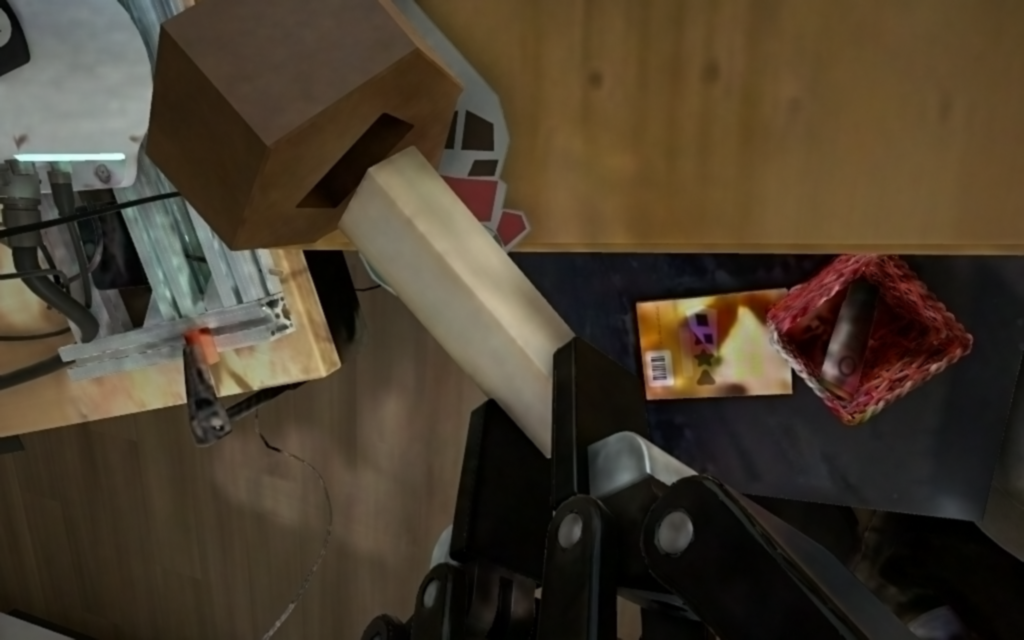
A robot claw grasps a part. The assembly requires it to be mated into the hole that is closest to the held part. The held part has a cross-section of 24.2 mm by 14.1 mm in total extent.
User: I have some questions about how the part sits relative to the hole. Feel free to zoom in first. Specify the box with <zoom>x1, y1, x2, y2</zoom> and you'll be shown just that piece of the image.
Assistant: <zoom>210, 0, 670, 460</zoom>
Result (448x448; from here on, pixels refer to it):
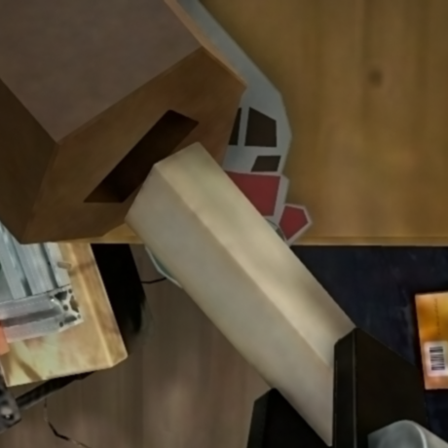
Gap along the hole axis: 5.8 mm
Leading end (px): [158, 182]
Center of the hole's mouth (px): [143, 160]
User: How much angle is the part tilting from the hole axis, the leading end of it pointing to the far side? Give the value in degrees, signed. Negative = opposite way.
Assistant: -3.0
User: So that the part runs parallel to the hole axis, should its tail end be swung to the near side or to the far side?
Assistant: Near side
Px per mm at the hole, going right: 4.3
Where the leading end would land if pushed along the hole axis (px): [142, 162]
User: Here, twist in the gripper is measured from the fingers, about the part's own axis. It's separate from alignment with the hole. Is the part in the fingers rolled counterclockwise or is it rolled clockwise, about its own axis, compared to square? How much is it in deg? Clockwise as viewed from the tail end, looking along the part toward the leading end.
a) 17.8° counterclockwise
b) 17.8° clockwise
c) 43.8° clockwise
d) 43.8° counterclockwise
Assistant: a
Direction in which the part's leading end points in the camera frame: [-0.65, -0.76, -0.08]
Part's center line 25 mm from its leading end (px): [230, 264]
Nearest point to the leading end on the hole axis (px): [160, 180]
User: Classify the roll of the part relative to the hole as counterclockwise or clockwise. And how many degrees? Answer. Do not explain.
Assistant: 36.5° counterclockwise
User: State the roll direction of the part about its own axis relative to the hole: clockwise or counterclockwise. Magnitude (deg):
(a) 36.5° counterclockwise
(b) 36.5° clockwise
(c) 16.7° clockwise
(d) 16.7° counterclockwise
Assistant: a
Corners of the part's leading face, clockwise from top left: [153, 163], [198, 139], [163, 196], [122, 221]
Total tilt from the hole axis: 3.0°
